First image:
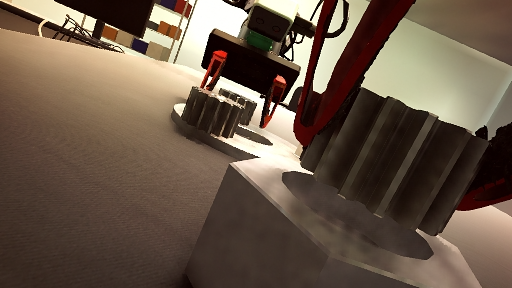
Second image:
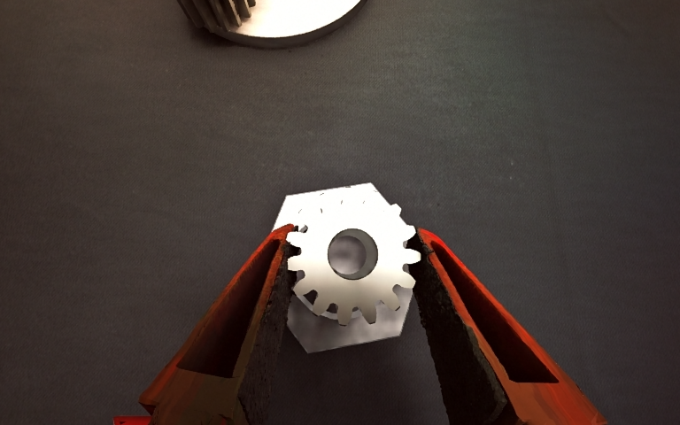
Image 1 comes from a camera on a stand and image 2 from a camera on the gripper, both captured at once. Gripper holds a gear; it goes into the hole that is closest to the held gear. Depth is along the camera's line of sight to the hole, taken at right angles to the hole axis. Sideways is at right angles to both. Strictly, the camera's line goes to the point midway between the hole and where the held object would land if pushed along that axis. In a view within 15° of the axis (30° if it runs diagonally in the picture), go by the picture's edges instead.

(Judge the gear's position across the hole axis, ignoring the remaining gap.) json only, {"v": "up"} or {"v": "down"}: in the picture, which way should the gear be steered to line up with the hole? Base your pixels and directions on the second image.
{"v": "down"}
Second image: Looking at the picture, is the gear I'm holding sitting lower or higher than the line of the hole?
higher
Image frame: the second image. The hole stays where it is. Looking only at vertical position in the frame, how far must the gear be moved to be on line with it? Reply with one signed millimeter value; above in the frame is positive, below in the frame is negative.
-3.5 mm
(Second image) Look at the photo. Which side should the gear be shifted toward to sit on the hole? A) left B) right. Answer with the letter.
A
